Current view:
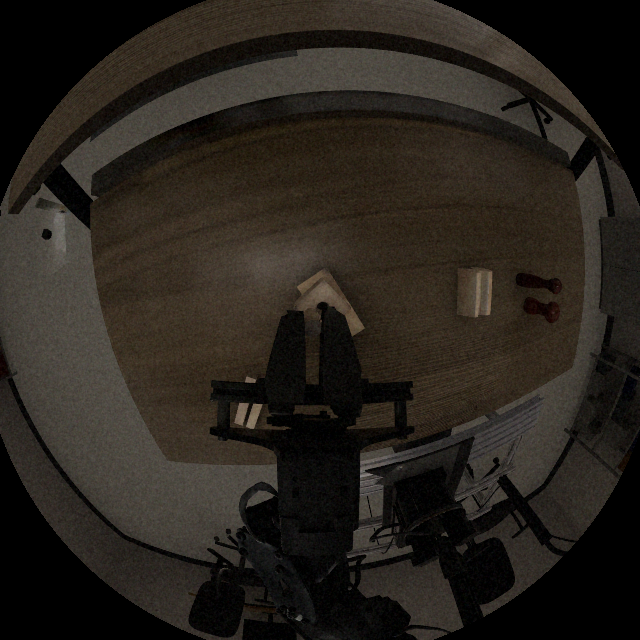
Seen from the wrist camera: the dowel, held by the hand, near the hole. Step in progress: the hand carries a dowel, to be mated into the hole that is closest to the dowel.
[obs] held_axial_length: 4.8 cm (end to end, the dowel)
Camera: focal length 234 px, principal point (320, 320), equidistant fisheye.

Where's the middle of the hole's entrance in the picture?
(322, 308)
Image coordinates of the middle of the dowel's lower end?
(310, 314)
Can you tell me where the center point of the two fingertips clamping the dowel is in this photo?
(312, 312)
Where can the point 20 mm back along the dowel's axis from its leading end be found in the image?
(311, 319)
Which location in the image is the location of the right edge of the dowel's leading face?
(317, 314)
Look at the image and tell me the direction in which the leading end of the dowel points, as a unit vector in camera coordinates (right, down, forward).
[-0.06, -0.17, 0.98]
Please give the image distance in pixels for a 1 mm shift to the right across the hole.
1.4
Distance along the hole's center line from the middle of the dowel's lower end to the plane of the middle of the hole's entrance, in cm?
Hard to tell from nearly end-on: probably 0.00 to 0.90 cm. A side view would settle it.
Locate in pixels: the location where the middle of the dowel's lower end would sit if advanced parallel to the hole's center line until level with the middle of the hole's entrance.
(310, 314)
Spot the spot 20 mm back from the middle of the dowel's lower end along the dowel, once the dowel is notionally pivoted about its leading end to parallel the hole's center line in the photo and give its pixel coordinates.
(310, 321)
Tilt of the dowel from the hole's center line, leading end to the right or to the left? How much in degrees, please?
left, 1°
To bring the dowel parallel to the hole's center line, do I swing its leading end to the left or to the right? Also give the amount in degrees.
right, 1°
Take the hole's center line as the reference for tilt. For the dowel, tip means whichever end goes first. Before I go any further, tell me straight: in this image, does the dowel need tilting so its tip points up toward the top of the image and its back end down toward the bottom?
Yes
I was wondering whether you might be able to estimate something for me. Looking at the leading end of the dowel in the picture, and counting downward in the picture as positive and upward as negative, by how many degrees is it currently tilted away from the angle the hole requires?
+4°
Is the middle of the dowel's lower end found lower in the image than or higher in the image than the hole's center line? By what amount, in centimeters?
lower, 0.39 cm
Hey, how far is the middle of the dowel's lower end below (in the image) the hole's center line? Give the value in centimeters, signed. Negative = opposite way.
0.39
